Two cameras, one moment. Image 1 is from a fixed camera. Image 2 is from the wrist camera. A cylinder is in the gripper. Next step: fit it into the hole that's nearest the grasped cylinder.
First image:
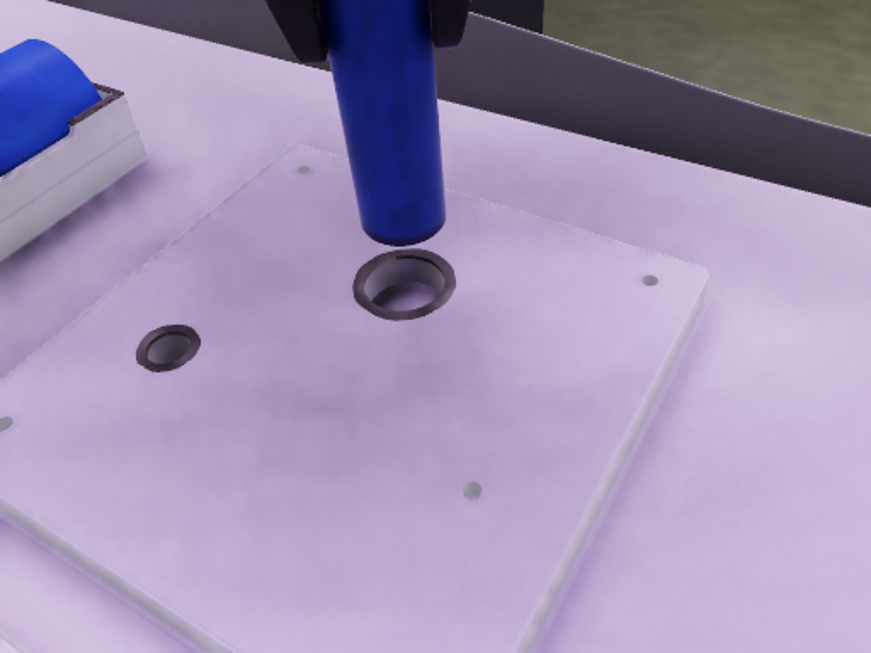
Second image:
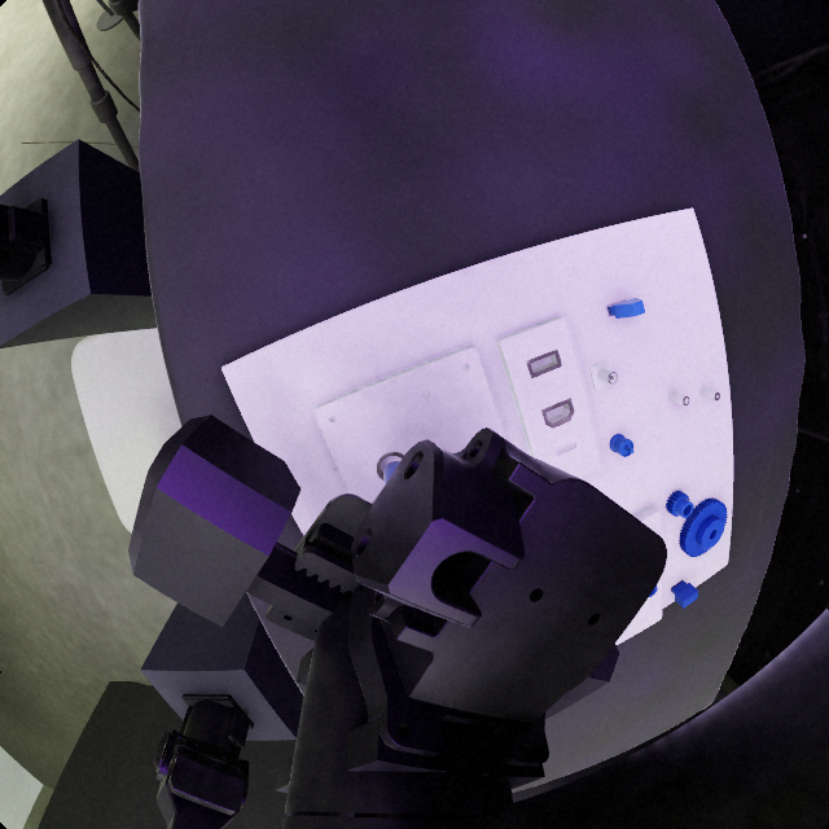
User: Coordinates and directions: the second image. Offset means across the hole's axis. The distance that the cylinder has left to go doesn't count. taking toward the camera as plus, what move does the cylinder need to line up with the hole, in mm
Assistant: -4.0 mm
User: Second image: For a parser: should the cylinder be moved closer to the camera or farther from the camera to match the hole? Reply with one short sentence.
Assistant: It should be moved farther from the camera.
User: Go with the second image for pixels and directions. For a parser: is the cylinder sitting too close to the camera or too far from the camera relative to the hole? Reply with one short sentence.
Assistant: It is too close to the camera.
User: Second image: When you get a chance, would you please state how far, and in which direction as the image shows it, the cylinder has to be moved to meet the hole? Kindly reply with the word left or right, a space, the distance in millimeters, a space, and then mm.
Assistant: left 1.5 mm
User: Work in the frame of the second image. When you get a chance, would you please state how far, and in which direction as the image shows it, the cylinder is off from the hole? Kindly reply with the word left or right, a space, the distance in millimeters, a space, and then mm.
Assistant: right 1.5 mm
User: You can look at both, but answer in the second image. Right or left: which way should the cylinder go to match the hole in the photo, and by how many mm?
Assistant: Left, 1.5 mm
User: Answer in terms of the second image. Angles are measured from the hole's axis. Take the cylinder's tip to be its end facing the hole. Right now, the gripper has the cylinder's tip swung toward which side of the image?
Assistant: Left
